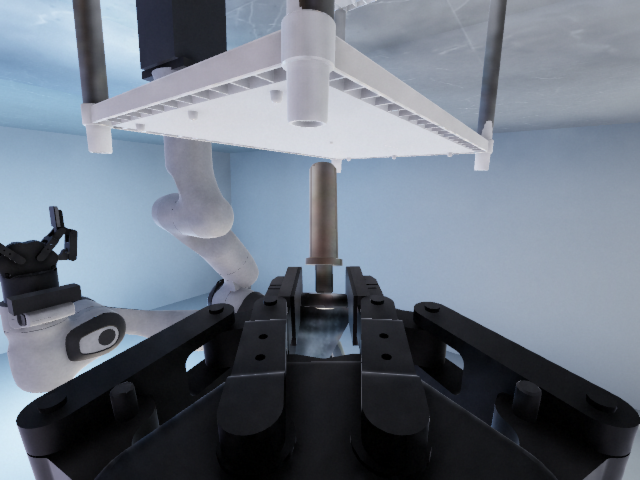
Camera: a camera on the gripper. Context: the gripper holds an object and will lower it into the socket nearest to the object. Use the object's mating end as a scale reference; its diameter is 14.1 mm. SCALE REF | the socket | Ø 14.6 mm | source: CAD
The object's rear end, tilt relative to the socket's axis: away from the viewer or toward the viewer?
toward
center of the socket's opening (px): (307, 123)
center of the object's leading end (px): (322, 164)
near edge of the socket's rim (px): (307, 120)
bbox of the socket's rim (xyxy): [292, 120, 322, 126]
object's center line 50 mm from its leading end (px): (320, 262)
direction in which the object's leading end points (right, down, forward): [0.02, -1.00, 0.06]
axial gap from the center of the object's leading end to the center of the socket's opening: 19.6 mm
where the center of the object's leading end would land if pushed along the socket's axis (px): (323, 124)
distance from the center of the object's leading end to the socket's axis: 8.1 mm
